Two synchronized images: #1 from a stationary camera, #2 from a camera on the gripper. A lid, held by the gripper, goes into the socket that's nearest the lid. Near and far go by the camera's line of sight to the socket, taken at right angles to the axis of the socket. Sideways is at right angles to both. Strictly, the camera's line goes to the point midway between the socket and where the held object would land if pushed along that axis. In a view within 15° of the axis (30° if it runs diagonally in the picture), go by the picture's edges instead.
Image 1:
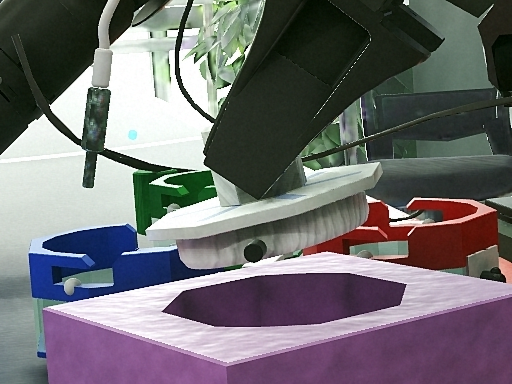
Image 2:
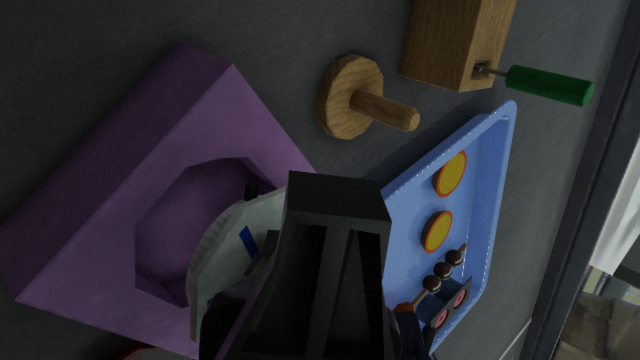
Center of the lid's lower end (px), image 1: [276, 241]
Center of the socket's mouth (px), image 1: [286, 297]
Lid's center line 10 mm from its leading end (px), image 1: [269, 212]
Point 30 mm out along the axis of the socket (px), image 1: [280, 208]
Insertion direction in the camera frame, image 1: [0.07, 0.99, 0.14]
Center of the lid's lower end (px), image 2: [238, 256]
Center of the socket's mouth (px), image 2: [214, 234]
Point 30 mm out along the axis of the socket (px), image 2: [249, 265]
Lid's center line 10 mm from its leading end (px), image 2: [254, 265]
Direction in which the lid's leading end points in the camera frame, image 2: [-0.80, -0.34, 0.49]
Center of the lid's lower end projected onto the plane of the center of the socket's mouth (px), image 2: [217, 238]
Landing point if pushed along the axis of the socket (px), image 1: [280, 296]
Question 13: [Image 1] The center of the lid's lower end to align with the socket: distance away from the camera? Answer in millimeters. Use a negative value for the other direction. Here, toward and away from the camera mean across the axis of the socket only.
-3.3
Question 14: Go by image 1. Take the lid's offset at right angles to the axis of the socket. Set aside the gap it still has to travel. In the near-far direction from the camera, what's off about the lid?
It's too far from the camera.
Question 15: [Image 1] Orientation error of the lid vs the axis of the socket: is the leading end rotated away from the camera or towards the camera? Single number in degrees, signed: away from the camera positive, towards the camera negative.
-1
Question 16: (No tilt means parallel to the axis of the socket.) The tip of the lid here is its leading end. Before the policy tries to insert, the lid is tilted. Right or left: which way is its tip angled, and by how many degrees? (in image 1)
Right, 11 degrees
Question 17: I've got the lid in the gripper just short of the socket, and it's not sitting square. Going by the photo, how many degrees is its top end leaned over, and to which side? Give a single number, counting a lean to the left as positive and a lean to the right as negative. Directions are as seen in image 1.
11°
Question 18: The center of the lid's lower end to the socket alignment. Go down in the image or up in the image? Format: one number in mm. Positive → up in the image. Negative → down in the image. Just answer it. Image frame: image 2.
0.1
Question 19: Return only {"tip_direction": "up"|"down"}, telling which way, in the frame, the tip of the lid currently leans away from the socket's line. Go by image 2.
{"tip_direction": "down"}
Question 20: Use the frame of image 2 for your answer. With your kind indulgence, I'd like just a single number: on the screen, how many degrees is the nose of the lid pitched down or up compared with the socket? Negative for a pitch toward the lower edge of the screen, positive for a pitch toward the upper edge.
-9°
